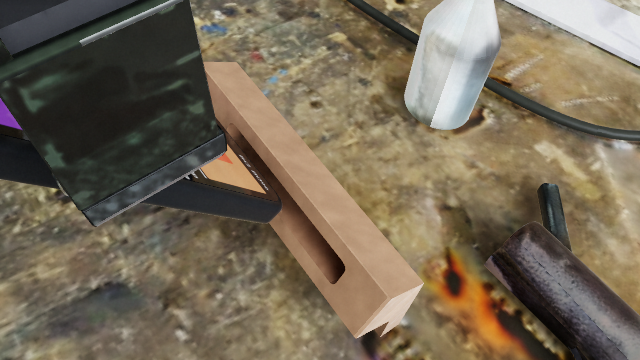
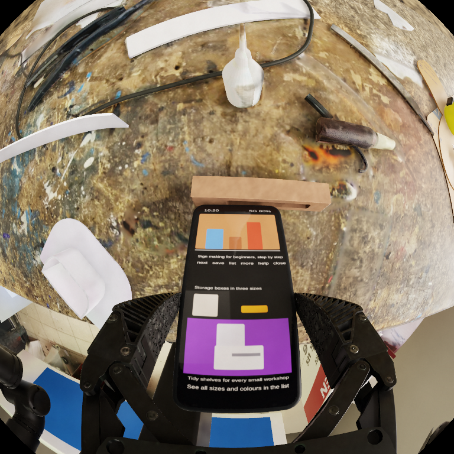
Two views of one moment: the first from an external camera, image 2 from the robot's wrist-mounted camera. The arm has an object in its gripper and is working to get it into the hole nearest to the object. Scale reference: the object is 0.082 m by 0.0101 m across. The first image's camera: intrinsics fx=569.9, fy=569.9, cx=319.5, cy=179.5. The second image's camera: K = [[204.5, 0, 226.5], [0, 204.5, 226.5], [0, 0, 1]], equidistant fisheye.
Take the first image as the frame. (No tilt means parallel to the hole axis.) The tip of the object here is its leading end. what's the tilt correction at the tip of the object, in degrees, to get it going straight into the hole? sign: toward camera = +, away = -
+20°
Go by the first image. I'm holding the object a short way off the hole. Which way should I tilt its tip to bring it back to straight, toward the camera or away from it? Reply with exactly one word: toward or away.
toward
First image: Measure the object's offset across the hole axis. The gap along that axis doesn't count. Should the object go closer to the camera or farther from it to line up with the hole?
Closer
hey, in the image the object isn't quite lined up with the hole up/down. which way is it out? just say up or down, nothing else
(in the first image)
up
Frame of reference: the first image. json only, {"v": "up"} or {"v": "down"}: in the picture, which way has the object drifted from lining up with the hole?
{"v": "up"}
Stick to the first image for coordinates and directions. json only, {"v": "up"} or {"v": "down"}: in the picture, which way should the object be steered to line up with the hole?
{"v": "down"}
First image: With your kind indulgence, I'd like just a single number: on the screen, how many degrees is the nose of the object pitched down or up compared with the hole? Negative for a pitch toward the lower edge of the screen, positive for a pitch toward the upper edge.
-14°
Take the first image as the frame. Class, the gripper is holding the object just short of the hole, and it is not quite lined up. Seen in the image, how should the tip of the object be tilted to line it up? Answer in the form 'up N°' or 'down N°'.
up 14°
